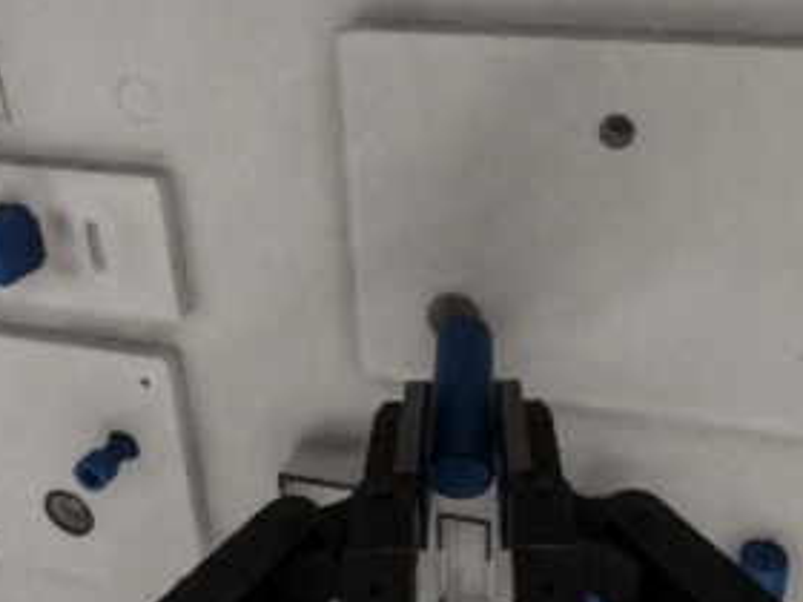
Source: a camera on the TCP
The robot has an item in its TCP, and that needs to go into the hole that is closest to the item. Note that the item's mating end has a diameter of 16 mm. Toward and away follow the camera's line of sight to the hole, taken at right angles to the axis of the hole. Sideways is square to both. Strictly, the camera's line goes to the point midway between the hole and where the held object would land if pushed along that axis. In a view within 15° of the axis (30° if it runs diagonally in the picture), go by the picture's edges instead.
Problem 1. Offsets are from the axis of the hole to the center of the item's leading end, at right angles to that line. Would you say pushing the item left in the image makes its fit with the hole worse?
No
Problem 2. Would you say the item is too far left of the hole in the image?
No
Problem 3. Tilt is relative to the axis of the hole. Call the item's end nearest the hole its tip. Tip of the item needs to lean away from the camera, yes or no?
Yes
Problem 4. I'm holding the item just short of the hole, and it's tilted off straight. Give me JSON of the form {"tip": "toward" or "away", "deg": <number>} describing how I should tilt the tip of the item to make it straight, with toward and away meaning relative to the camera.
{"tip": "away", "deg": 3.9}
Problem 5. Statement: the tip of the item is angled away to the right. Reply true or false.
false
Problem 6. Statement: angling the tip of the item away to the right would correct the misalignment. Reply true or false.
true
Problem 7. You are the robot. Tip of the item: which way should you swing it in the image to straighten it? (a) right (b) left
a
